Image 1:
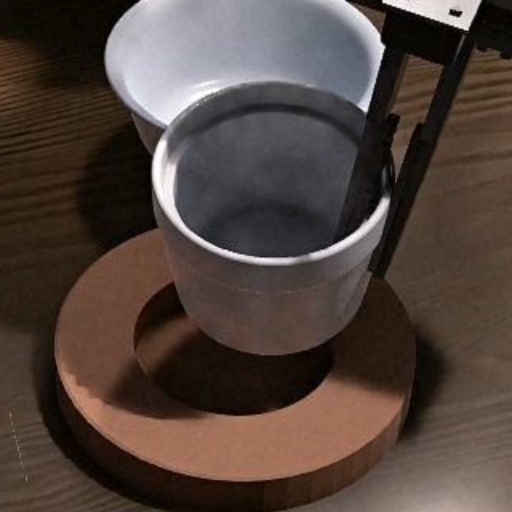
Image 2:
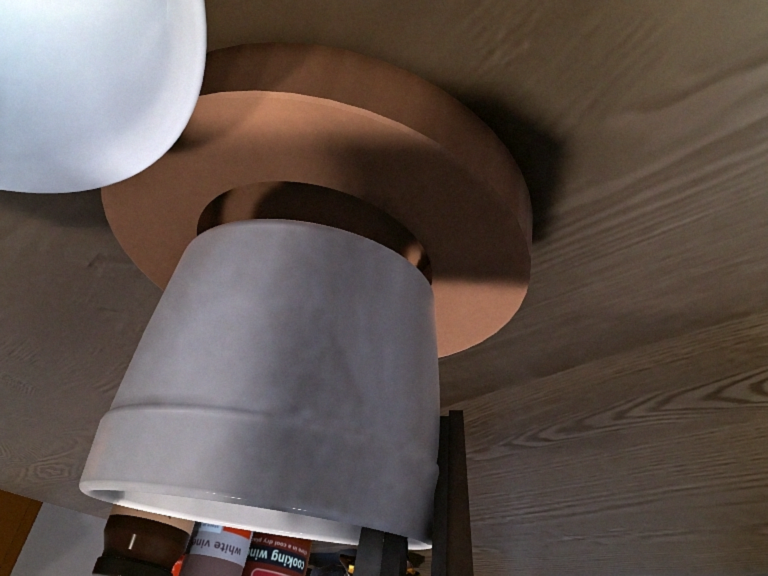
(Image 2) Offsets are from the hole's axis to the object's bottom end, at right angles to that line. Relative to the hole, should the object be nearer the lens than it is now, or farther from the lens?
Farther

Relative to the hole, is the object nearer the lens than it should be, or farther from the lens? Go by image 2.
Nearer

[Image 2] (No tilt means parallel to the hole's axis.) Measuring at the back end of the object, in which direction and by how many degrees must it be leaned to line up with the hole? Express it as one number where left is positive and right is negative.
+4°

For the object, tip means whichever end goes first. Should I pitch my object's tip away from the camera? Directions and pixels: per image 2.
Yes.

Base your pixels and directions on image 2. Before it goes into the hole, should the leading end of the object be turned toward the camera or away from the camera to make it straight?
away

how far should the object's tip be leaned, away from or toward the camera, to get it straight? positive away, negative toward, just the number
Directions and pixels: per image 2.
+8°

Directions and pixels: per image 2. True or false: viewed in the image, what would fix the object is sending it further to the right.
False

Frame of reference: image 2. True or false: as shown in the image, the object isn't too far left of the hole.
True
